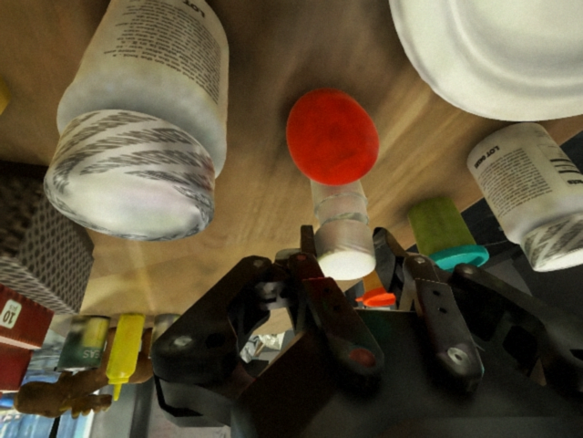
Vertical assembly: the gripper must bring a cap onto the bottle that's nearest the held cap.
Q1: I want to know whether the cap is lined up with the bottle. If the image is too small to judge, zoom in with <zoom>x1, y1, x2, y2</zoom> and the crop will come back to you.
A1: <zoom>270, 190, 370, 290</zoom>
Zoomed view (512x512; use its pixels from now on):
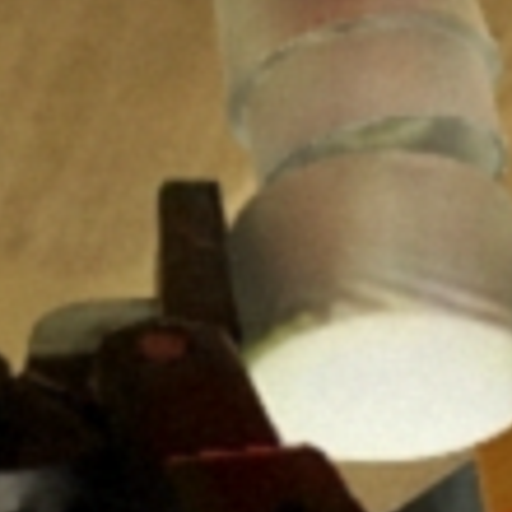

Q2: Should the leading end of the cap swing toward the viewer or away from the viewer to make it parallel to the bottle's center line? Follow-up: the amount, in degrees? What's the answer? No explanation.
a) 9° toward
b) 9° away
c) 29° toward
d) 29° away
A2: a

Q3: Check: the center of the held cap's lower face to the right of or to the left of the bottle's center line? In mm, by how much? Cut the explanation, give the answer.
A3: 2.5 mm left

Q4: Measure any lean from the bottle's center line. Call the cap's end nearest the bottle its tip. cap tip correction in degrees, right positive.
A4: -5

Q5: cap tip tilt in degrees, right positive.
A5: 5

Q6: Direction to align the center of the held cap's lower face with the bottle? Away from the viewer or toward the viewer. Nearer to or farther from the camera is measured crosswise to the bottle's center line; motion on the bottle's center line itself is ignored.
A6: away

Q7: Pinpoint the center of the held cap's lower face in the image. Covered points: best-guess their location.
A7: (372, 240)

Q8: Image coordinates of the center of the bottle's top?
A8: (382, 184)

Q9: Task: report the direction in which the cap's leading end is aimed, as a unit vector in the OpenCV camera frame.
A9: [0.02, -0.78, 0.62]

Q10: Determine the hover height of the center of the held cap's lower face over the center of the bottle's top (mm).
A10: 8.5

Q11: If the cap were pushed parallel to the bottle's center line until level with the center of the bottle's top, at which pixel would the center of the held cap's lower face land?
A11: (358, 176)

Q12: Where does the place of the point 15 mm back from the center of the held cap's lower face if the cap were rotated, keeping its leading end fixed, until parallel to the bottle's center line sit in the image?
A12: (398, 363)
